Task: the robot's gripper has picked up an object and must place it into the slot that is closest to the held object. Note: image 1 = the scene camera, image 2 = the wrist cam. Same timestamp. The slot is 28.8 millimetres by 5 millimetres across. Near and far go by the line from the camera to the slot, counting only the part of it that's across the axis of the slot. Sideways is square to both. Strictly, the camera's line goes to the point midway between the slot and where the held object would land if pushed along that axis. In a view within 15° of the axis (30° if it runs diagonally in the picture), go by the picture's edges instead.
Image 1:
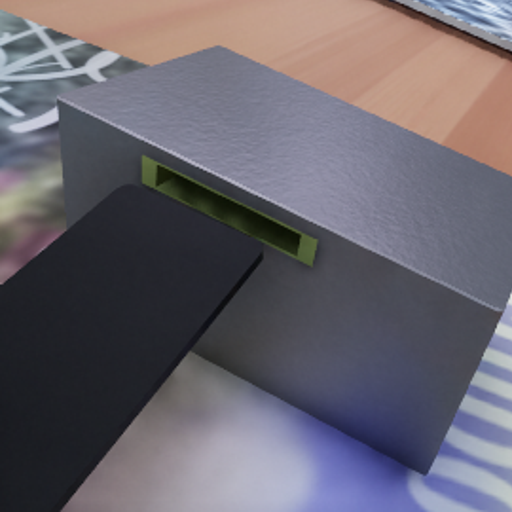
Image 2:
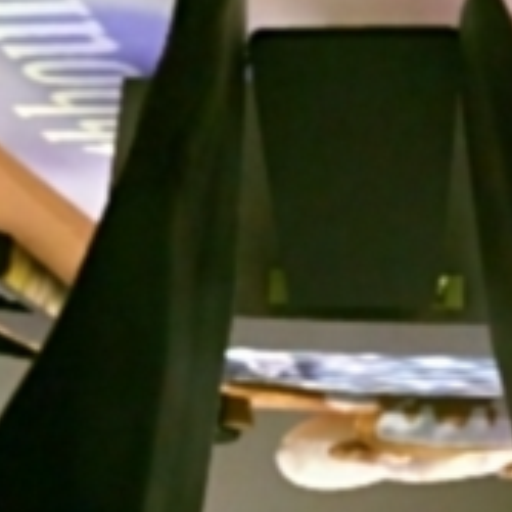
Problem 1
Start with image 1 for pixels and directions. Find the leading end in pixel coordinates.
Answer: (197, 214)

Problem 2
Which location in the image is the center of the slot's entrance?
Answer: (226, 210)

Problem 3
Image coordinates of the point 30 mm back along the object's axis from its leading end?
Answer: (16, 397)

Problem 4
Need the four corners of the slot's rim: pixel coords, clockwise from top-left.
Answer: (156, 164), (301, 234), (296, 256), (156, 187)

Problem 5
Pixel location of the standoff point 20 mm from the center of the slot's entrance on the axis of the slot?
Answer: (124, 280)

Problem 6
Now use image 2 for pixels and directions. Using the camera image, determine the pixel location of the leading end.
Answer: (364, 302)

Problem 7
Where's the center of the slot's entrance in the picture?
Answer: (366, 289)

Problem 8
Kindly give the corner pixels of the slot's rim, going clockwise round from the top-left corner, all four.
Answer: (287, 273), (446, 278), (445, 305), (286, 300)

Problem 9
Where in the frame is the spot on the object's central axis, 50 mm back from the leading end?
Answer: (357, 121)

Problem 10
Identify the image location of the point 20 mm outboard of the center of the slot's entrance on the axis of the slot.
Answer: (368, 263)

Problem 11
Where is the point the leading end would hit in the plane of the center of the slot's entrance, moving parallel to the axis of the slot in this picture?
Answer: (363, 310)

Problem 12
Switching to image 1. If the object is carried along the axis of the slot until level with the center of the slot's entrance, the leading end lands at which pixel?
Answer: (230, 193)

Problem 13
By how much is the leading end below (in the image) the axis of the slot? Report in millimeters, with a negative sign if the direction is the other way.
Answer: -2.0

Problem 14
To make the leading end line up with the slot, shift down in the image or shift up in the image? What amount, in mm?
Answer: down, 2.0 mm

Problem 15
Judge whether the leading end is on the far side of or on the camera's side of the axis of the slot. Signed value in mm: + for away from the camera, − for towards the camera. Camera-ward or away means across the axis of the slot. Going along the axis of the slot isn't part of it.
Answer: -3.3

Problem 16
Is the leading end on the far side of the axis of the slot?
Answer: no

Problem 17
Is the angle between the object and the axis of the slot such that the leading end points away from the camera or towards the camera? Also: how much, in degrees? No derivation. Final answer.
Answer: towards, 12°

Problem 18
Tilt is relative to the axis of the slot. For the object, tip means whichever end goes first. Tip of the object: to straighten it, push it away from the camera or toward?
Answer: Away

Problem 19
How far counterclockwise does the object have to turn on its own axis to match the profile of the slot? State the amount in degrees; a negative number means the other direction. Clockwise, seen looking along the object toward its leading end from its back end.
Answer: -2

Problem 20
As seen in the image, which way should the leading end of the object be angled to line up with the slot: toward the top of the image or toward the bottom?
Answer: bottom

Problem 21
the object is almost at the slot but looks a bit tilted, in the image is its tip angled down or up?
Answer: its tip is angled up.
